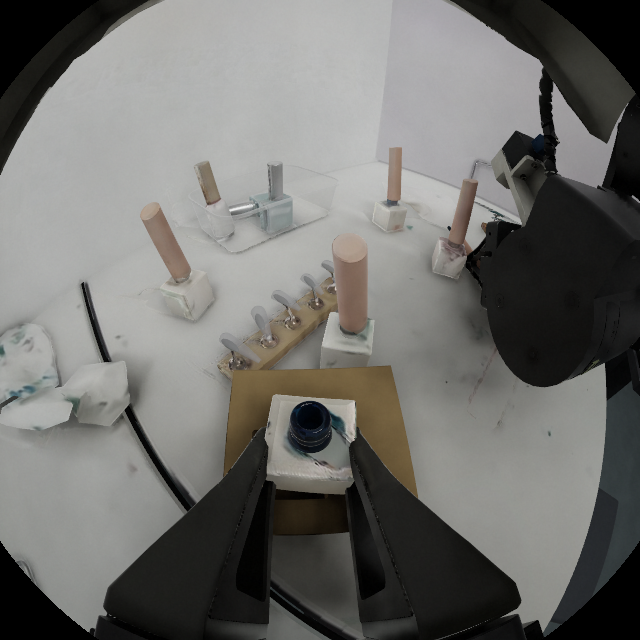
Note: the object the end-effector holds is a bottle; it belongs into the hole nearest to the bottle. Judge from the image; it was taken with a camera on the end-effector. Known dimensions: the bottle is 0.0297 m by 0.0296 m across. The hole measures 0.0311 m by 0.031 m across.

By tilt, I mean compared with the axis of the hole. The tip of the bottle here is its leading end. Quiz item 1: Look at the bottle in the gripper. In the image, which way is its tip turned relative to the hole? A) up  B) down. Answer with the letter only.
B
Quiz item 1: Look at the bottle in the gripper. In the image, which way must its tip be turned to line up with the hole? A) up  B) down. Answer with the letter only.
A
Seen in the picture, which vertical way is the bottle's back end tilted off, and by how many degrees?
Up, 5°
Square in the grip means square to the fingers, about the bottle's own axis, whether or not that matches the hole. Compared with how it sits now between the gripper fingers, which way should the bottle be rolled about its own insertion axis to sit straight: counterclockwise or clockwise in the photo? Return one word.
counterclockwise
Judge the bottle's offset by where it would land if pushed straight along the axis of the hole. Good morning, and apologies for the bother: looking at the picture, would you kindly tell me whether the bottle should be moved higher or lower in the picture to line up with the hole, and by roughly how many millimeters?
Lower, by 2 mm
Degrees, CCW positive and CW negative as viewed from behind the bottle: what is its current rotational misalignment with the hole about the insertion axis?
-8°
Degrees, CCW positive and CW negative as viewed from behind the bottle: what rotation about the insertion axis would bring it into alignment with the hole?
8°
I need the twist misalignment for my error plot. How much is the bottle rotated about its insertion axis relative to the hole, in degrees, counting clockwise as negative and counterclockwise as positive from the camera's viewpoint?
-8°
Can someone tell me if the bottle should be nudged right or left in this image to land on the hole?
It should be nudged left.
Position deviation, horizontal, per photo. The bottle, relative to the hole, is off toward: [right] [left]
Right
